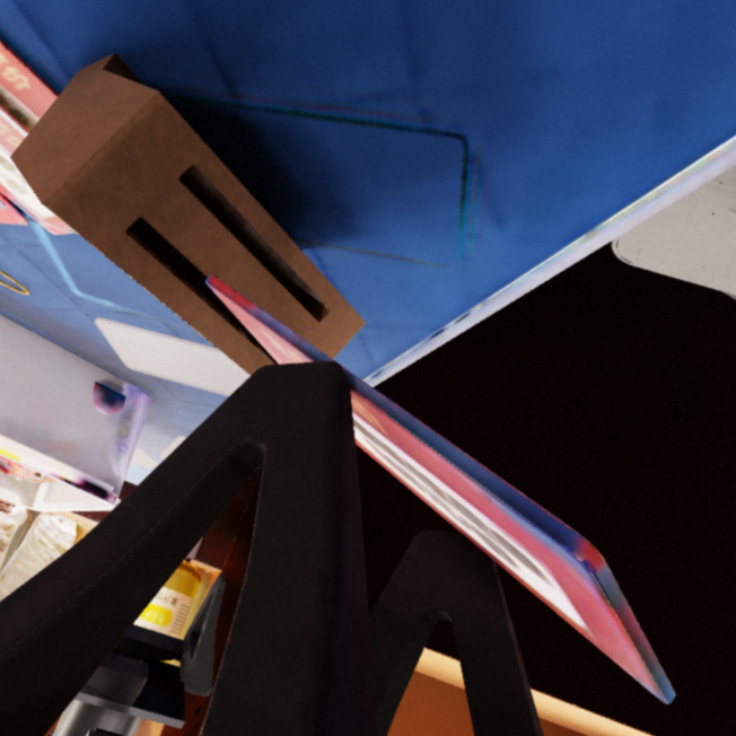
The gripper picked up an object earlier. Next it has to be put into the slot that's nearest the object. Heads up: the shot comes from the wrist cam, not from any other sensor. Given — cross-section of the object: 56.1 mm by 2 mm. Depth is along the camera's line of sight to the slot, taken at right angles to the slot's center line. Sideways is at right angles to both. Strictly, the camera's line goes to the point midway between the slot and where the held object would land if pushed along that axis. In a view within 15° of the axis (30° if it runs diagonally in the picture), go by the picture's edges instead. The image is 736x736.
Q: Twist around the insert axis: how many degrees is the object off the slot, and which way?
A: 5°, clockwise
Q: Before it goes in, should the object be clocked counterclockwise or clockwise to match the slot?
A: counterclockwise
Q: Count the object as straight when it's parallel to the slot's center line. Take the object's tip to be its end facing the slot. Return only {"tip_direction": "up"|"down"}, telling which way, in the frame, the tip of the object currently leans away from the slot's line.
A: {"tip_direction": "down"}
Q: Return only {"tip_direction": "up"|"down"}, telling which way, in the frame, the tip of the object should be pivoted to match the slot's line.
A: {"tip_direction": "up"}
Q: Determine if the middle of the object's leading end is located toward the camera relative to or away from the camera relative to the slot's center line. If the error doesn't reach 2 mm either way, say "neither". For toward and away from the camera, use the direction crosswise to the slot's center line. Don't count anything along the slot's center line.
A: Away
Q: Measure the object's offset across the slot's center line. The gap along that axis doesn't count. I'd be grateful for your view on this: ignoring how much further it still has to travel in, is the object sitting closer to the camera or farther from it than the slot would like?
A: farther
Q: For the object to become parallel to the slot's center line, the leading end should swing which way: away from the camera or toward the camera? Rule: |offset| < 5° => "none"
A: none
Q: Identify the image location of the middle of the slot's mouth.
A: (217, 300)
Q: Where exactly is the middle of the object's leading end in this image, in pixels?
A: (278, 357)
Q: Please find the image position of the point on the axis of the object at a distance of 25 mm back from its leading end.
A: (342, 408)
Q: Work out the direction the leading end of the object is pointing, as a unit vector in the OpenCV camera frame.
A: [-0.58, -0.32, 0.75]
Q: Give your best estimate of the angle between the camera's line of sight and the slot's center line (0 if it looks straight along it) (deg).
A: 31
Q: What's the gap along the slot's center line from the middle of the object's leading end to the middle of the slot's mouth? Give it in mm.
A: 28.2 mm
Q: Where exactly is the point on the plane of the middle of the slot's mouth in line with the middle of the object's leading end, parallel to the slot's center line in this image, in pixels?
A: (228, 309)
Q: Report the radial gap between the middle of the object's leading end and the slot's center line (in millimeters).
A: 4.4
